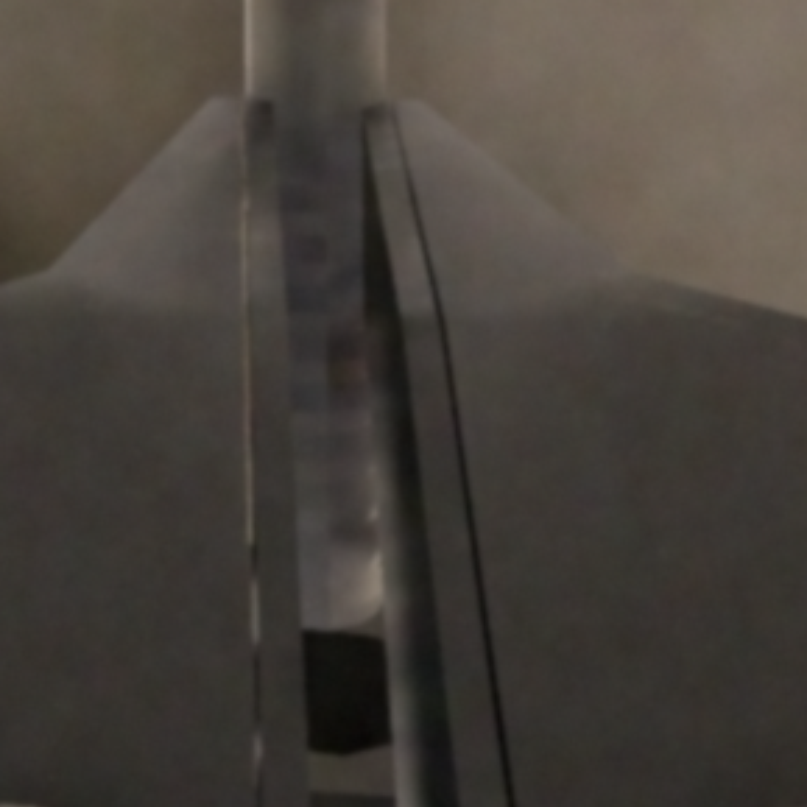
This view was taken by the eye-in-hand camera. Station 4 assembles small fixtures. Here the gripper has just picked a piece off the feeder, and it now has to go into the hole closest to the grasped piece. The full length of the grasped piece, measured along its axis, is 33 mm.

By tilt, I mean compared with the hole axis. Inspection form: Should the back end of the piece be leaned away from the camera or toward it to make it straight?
The back end should be leaned 8° toward the camera.
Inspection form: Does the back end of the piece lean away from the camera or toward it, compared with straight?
The back end leans 8° away from the camera.
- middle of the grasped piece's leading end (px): (319, 606)
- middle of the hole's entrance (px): (326, 689)
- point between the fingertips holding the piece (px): (312, 143)
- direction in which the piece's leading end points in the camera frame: [0.01, 0.99, 0.11]
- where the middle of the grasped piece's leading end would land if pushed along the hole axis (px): (318, 692)
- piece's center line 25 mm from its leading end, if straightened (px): (326, 32)
